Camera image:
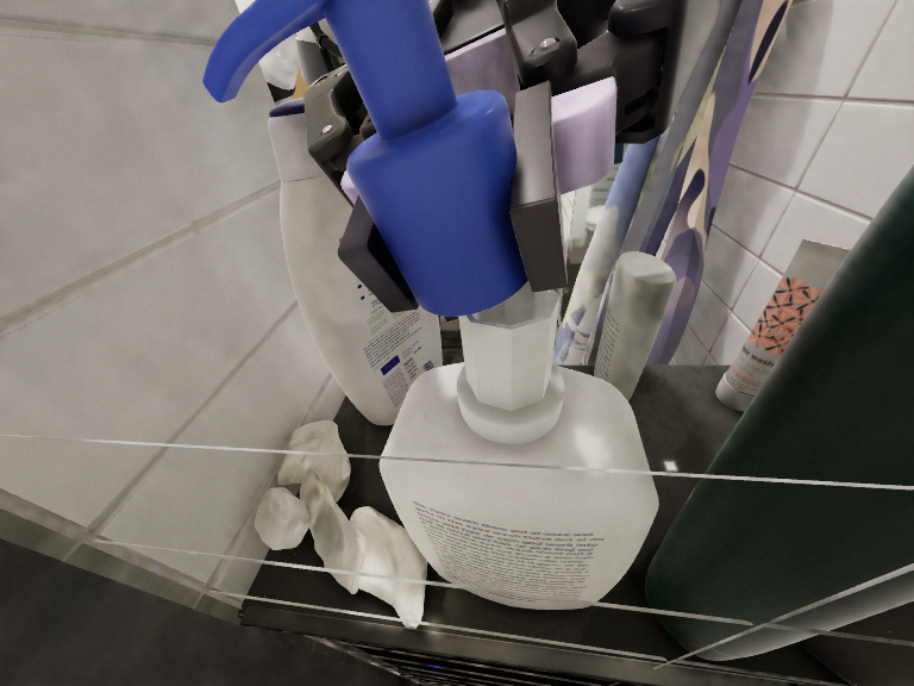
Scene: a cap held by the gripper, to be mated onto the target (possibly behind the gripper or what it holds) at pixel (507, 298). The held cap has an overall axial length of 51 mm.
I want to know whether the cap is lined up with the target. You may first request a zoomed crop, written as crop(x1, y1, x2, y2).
crop(180, 0, 740, 560)
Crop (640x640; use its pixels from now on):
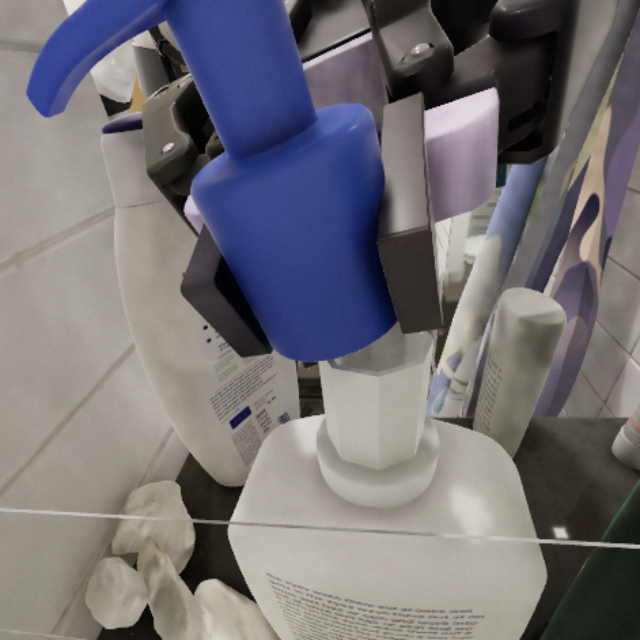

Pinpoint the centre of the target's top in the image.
(374, 341)

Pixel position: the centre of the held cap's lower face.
(334, 311)

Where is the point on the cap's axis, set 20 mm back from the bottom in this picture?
(300, 216)

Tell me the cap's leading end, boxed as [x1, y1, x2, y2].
[269, 269, 407, 363]

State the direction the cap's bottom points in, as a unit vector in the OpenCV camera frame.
[0.33, 0.65, 0.68]

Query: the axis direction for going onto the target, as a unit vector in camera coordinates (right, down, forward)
[0.11, 0.77, 0.63]

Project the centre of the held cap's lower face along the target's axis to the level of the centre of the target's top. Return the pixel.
(337, 340)

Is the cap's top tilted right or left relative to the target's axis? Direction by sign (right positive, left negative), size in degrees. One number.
-12

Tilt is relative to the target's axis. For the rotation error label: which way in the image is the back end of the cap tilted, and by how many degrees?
Left, 12°

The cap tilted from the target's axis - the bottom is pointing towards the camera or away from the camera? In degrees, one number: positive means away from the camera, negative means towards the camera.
7

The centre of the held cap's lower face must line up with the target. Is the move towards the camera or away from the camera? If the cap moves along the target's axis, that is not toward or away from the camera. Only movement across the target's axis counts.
towards

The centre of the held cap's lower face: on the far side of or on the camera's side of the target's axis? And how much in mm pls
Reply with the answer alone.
1.2 mm to the far side
